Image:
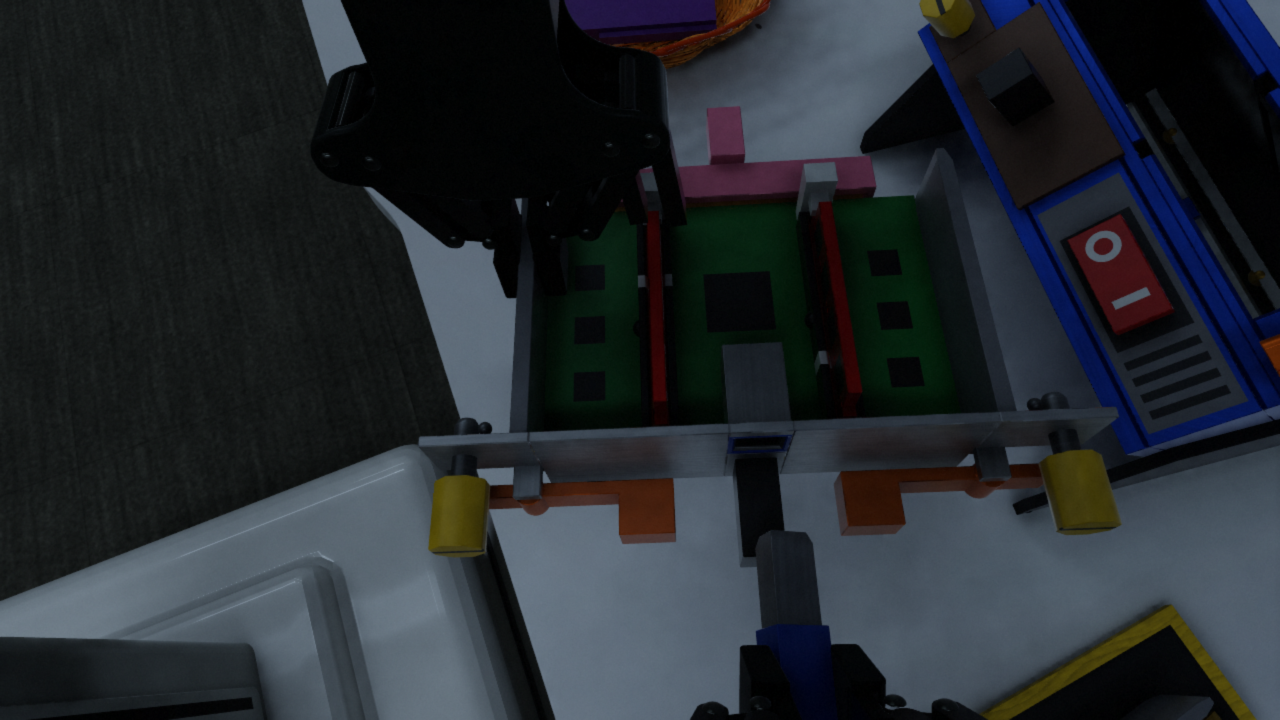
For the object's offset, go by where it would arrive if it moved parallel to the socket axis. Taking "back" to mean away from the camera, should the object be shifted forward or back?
back
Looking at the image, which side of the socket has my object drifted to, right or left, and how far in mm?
Right, 3.9 mm
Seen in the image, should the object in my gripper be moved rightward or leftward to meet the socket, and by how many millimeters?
Leftward, 3.9 mm
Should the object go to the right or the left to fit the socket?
It should go to the left.
